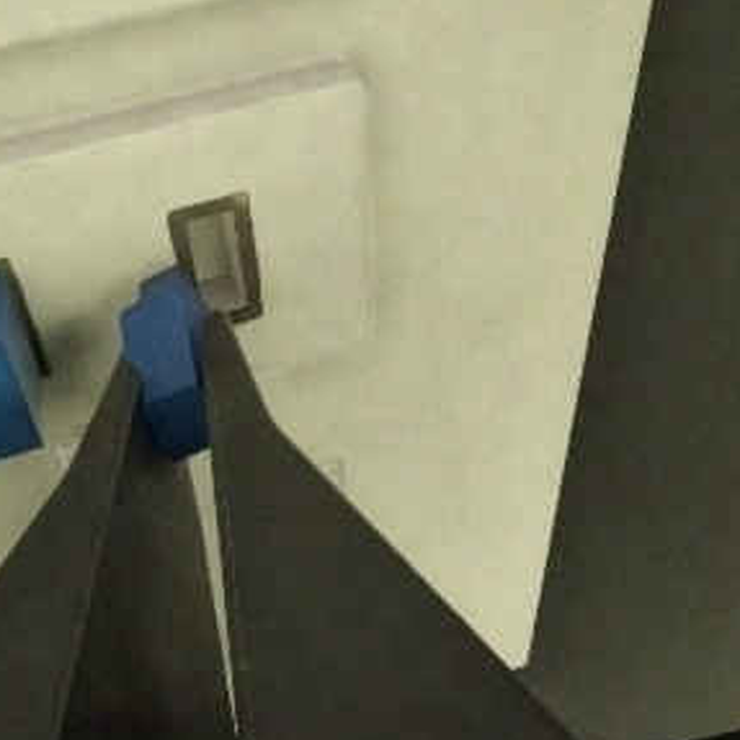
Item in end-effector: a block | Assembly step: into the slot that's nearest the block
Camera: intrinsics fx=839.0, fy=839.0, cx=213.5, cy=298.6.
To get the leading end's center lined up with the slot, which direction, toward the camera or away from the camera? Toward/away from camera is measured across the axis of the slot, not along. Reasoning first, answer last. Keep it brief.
Leading end at (191, 319), slot at (218, 267)
Gap along the axis ≈ 5.3 mm
Pushed straight in, it lands at (183, 298)
Its miss has a component of 15.8 px away from the camera
Scale that way ≈ 5.08 px/mm
Offset = 15.8 / 5.08 = 3.1 mm
Answer: Toward

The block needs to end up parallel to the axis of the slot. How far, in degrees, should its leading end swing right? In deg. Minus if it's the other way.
-11

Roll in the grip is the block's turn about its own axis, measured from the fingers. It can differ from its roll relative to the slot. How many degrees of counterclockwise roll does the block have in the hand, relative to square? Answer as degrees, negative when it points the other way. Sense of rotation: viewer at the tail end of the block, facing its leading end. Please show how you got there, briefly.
Across its leading end, its midline runs from (172, 328) to (209, 310)
Square in the fingers, that would run from (170, 325) to (211, 313)
So it's rolled about 11° counterclockwise
Answer: 11

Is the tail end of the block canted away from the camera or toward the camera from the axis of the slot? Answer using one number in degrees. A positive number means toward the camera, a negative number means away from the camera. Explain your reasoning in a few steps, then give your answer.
Leading end at (191, 319)
20 mm back along its center line: (186, 396)
If it were straight, that would be at (223, 410)
The difference has a component of 21.8 px toward the camera
At about 5.35 px/mm, that's 21.8 / 5.35 = 4.1 mm
Its tail end leans asin(4.1 / 20) = 12° that way, so its leading end points away from the camera
Answer: 12

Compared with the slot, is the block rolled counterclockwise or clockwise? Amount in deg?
Counterclockwise, 20°

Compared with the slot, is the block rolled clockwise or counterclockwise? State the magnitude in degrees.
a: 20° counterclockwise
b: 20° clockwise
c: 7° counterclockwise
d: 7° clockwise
a

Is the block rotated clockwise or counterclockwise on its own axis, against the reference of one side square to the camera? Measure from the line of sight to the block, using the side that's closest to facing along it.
Counterclockwise
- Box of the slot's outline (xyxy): [185, 209, 249, 321]
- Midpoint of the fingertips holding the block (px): (192, 356)
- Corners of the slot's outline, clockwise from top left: (185, 221), (234, 209), (249, 309), (204, 321)
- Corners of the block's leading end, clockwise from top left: (140, 281), (178, 262), (239, 355), (202, 372)
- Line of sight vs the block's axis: 31°
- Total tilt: 16°
